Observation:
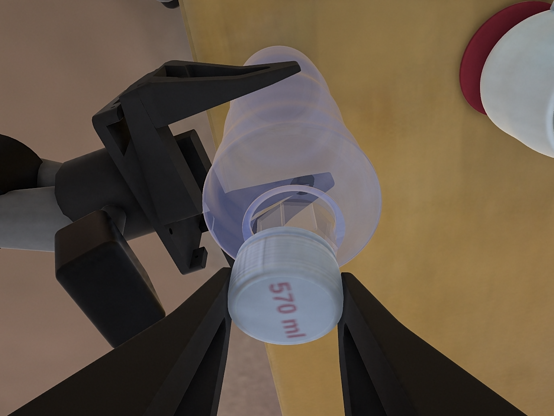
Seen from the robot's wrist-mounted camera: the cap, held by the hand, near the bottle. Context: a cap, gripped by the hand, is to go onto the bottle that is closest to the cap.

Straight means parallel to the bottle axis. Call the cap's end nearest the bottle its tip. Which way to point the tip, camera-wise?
Away from the camera.

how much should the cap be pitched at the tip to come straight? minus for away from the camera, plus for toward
-5°

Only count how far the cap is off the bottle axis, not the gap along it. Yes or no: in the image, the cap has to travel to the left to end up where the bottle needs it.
No
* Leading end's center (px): [286, 265]
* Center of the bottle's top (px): [296, 259]
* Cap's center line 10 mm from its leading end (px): [285, 288]
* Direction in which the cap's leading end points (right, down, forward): [0.04, -0.58, 0.82]
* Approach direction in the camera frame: [-0.02, -0.50, 0.86]
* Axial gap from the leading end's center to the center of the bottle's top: 3 mm
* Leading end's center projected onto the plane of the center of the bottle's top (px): [285, 260]
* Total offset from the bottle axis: 3 mm
